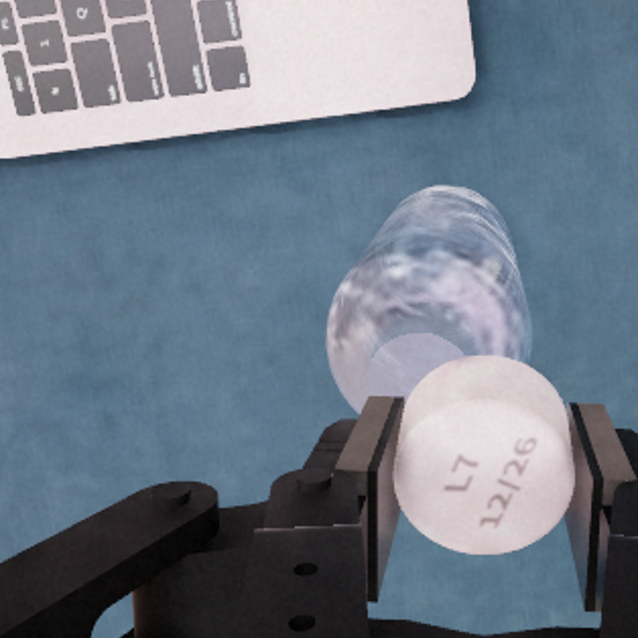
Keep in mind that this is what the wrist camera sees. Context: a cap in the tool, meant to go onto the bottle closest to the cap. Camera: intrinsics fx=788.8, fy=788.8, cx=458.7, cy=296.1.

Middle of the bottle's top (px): (419, 386)
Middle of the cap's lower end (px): (484, 429)
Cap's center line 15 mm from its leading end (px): (484, 474)
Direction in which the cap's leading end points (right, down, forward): [0.03, -0.36, 0.93]
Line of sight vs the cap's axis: 31°
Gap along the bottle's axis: 32.3 mm
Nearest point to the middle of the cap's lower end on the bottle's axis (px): (409, 442)
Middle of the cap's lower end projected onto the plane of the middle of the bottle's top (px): (481, 375)
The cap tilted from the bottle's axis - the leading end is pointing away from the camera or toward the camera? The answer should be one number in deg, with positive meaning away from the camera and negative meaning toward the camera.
-8
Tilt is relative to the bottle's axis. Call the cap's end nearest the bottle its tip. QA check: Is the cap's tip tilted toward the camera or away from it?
The tip is tilted 8° toward the camera.
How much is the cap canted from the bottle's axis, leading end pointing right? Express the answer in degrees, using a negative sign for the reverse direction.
1
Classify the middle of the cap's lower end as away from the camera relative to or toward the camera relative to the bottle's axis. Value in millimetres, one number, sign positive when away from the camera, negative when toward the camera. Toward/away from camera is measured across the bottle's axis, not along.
-3.7
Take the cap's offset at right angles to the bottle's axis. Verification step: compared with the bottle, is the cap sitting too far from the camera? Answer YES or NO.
NO
